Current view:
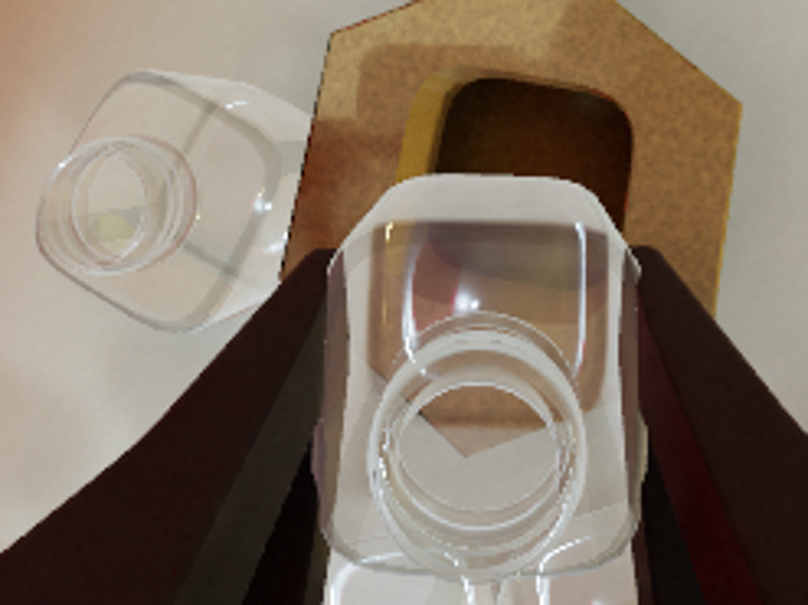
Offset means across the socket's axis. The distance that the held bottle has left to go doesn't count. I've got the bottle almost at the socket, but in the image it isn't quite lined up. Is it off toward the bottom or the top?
bottom
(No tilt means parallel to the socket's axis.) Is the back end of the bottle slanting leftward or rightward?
It slants rightward.
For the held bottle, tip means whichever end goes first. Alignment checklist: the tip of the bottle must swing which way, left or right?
right
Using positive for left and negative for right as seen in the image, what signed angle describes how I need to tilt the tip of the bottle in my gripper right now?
-6°
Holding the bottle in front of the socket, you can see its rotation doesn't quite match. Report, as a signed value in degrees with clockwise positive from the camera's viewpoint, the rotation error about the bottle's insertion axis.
-8 degrees
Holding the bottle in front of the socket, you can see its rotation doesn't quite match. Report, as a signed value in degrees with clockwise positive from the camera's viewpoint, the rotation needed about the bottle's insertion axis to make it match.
+8 degrees
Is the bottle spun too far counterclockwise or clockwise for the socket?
Counterclockwise
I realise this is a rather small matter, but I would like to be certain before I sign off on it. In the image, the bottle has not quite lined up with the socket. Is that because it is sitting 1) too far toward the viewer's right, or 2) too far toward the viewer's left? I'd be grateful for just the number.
2
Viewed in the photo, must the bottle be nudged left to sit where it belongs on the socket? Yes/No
No
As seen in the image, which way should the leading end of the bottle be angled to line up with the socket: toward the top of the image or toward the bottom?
bottom
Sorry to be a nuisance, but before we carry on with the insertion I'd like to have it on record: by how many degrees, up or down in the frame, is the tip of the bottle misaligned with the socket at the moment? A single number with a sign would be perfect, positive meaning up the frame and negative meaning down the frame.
+4°
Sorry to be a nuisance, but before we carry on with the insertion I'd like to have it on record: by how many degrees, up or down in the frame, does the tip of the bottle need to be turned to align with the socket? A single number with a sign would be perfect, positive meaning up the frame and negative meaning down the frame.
-4°
